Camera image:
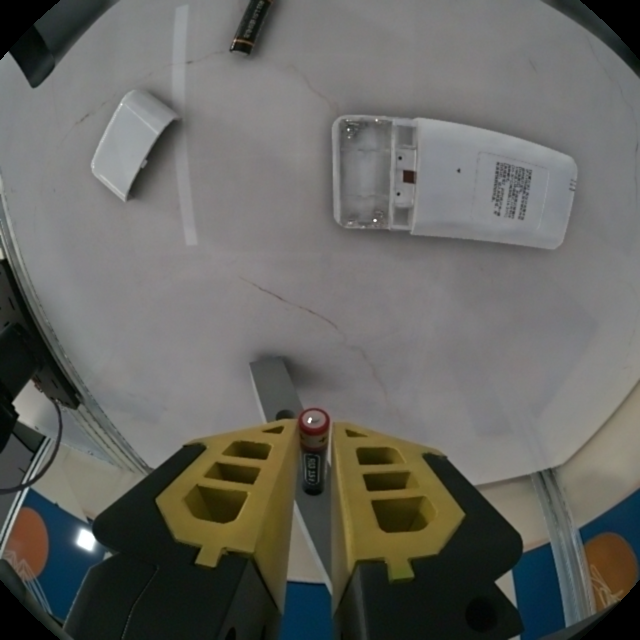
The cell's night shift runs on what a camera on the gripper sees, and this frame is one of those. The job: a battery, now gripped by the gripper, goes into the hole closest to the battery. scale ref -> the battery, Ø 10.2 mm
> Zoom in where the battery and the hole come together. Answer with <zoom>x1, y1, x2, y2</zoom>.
<zoom>250, 430, 360, 540</zoom>
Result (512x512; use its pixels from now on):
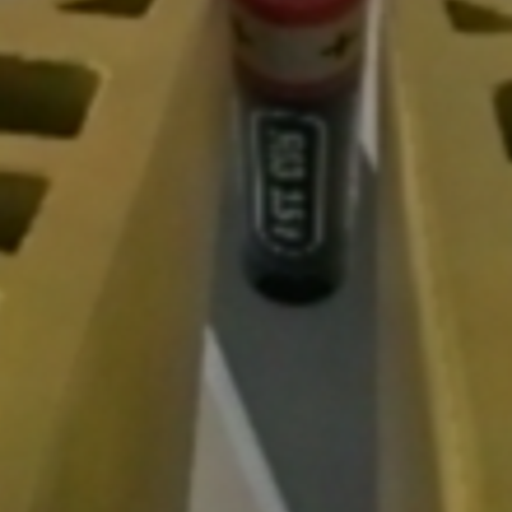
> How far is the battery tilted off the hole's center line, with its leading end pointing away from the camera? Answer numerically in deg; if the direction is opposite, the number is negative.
-4
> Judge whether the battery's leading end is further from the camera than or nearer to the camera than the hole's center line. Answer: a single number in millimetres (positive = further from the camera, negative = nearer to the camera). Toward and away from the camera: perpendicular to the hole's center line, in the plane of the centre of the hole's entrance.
-2
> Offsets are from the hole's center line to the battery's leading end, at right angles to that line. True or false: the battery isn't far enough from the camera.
True
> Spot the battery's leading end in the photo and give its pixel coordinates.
[298, 231]
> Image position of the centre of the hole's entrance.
[296, 256]
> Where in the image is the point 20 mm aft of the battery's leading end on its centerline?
[298, 124]
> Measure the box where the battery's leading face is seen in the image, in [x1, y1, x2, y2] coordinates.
[242, 184, 353, 278]
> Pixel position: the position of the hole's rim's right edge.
[352, 259]
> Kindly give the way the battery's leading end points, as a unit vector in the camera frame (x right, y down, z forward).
[-0.02, 0.85, 0.52]
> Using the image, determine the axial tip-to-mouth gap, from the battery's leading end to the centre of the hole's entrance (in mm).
11 mm
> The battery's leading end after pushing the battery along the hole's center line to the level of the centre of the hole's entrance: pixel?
[296, 270]
